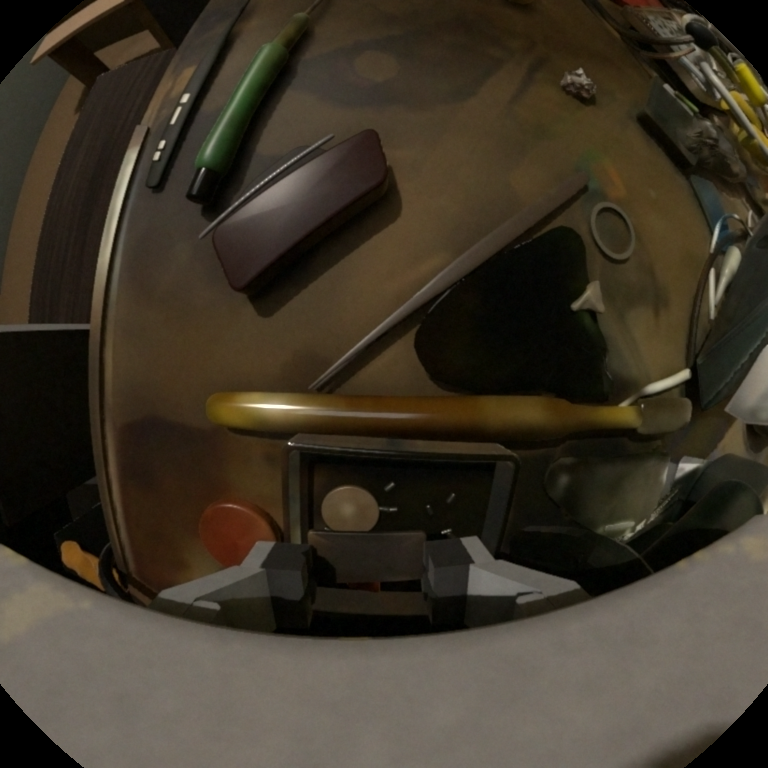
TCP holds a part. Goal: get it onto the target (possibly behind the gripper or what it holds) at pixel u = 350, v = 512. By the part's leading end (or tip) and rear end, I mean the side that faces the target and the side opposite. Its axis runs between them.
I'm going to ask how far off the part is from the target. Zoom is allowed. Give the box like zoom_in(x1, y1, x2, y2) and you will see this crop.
zoom_in(270, 450, 440, 620)
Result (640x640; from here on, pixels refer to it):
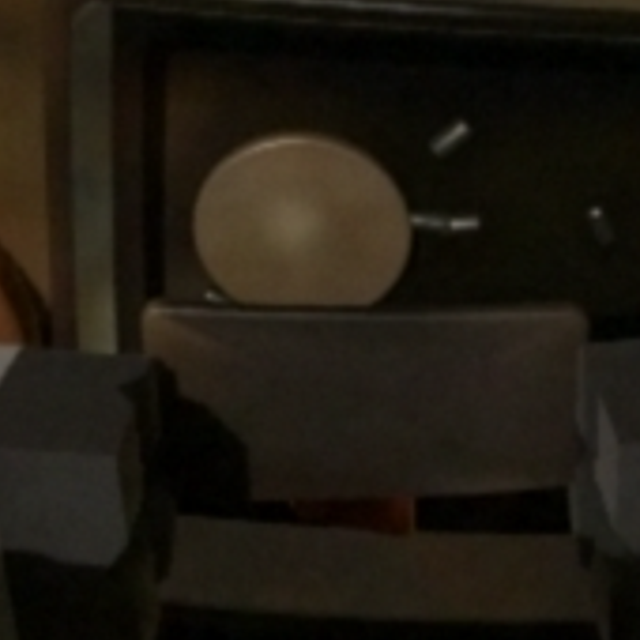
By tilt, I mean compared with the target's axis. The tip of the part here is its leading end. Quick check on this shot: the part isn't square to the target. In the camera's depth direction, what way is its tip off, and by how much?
Away from the camera, 8°
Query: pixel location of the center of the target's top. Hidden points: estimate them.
(302, 235)
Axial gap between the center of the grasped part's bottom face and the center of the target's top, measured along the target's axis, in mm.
27.3 mm
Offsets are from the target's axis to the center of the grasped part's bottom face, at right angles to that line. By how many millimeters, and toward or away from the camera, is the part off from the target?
2.7 mm toward the camera.
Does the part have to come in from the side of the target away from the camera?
No
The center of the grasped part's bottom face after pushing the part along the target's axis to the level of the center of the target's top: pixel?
(372, 216)
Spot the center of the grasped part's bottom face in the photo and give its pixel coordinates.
(369, 394)
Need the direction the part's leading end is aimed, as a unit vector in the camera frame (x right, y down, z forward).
[-0.05, 0.00, 1.00]
